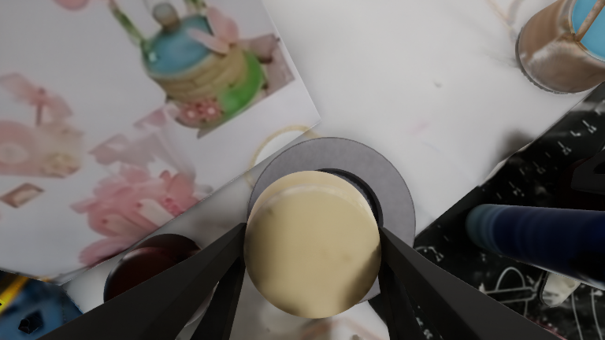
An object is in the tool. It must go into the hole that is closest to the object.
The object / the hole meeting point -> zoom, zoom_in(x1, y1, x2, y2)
zoom_in(170, 70, 400, 300)
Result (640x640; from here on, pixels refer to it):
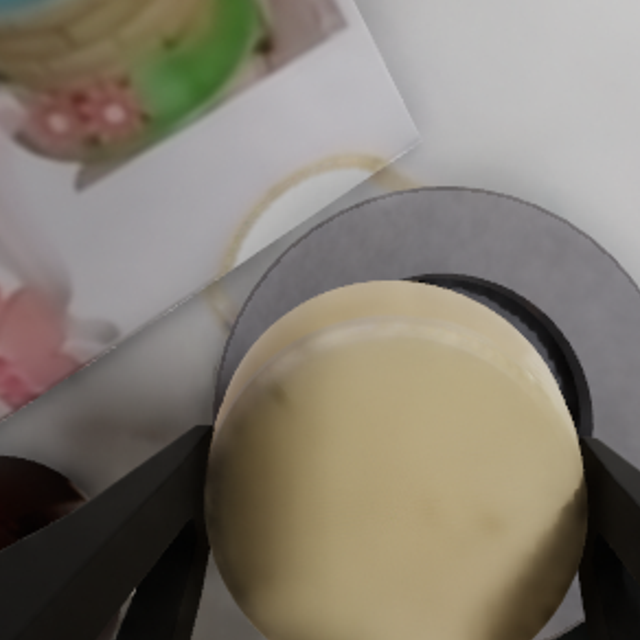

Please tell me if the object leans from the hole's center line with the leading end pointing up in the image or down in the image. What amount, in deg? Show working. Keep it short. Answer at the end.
Leading end at x=393, y=455
20 mm back along its center line: x=392, y=494
If it were straight, that would be at x=392, y=473
The difference has a component of 21.0 px down in the image
At about 6.58 px/mm, that's 21.0 / 6.58 = 3.2 mm
Its back end leans asin(3.2 / 20) = 9° that way, so its leading end points up in the image
Final answer: 9 degrees up

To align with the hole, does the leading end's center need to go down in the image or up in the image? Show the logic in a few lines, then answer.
Leading end at x=393, y=455, hole at x=445, y=416
Gap along the axis ≈ 34.2 mm
Pushed straight in, it lands at x=393, y=434
Its miss has a component of 18.5 px down in the image
Scale that way ≈ 4.38 px/mm
Offset = 18.5 / 4.38 = 4.2 mm
Final answer: Up

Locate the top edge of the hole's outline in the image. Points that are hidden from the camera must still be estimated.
x=443, y=271

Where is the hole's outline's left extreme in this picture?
x=300, y=415
